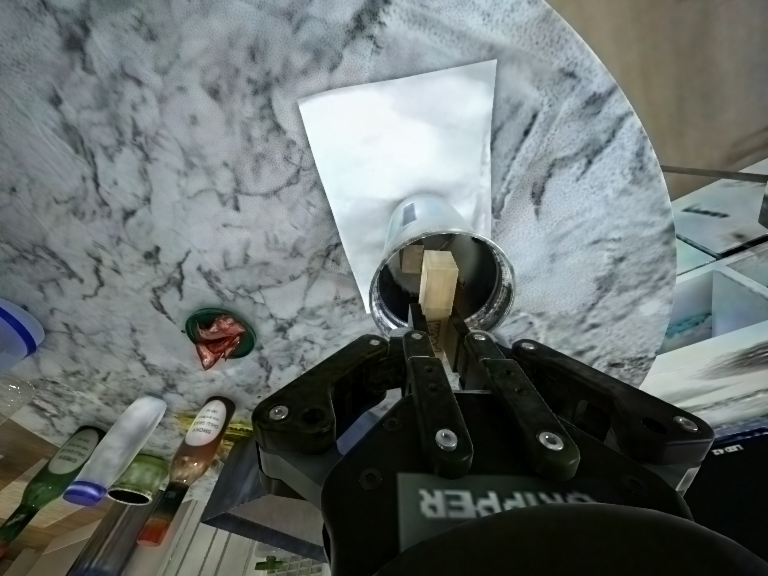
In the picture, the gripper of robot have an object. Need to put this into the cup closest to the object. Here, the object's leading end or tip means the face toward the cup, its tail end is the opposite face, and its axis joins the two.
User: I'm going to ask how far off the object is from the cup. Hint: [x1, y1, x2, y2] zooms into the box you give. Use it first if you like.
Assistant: [280, 190, 550, 460]
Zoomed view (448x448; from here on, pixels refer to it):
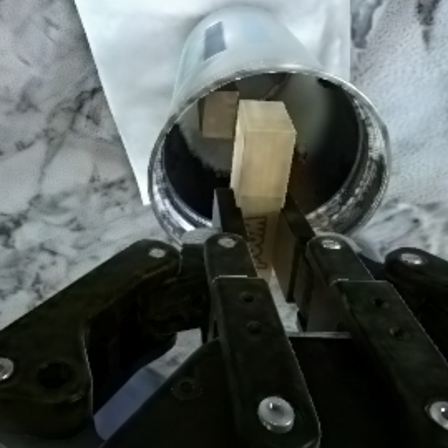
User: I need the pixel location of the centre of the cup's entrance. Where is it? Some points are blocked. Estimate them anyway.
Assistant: (268, 183)
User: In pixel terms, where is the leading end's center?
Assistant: (248, 194)
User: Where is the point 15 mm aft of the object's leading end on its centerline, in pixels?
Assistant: (253, 217)
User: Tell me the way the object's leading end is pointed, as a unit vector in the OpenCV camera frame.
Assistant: [0.04, -0.47, 0.88]
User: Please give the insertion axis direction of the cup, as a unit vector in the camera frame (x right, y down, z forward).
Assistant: [0.02, -0.57, 0.82]
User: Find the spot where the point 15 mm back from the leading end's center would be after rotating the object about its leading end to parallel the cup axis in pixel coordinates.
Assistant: (253, 221)
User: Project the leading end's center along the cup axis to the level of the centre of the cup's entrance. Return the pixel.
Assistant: (245, 177)
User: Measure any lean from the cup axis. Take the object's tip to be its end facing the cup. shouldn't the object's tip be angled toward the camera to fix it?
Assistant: yes
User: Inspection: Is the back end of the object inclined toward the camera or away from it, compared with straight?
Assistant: The back end is inclined 7° toward the camera.
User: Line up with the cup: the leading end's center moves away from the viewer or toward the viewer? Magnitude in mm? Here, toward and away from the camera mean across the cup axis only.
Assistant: Away, 5.4 mm
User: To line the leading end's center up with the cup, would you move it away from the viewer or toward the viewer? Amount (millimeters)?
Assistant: Away, 5.4 mm
